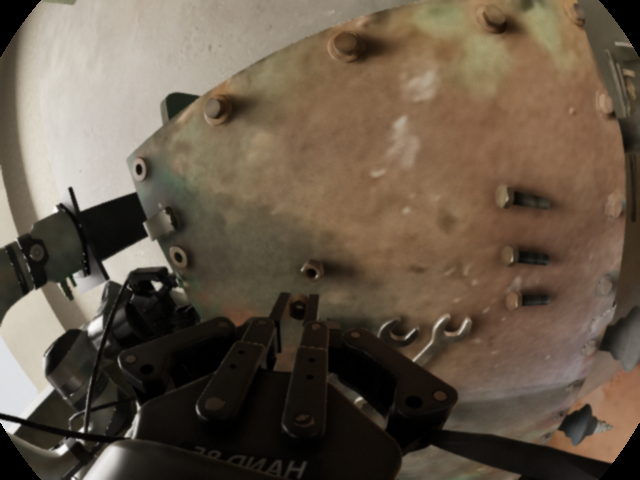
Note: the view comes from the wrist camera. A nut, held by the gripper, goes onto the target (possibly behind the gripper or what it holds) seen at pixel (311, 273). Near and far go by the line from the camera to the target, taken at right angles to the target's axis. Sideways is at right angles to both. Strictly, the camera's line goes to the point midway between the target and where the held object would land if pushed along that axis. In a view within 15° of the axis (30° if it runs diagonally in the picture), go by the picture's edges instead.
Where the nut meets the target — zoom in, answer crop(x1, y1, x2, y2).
crop(260, 260, 360, 360)
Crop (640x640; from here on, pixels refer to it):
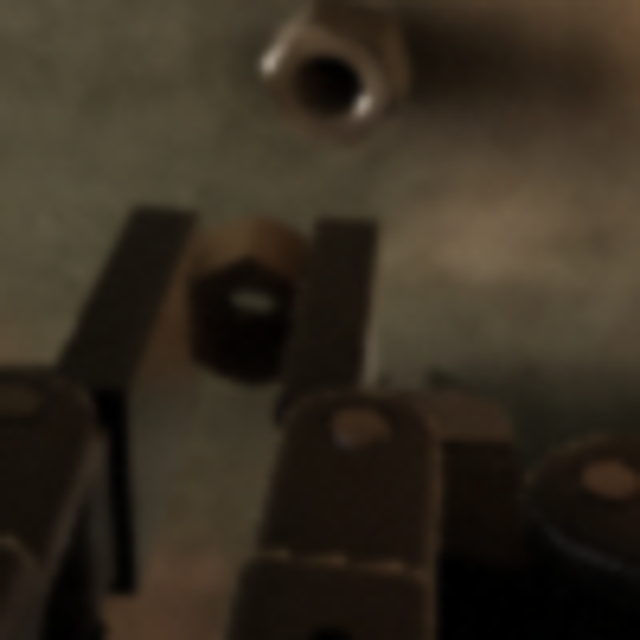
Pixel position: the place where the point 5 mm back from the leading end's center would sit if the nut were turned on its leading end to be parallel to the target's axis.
(246, 305)
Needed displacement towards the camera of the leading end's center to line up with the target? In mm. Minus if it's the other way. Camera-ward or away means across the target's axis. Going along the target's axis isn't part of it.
7.9
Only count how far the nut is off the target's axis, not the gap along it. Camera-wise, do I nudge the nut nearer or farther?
nearer
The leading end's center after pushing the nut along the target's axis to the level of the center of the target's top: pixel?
(319, 148)
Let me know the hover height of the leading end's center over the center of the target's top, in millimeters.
26.0
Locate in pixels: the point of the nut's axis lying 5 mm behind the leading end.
(253, 305)
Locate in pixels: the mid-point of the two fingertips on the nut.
(257, 302)
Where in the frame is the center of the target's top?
(329, 88)
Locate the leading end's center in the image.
(259, 277)
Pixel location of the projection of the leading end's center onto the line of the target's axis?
(268, 213)
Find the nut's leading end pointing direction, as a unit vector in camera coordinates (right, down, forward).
[0.06, -0.35, 0.93]
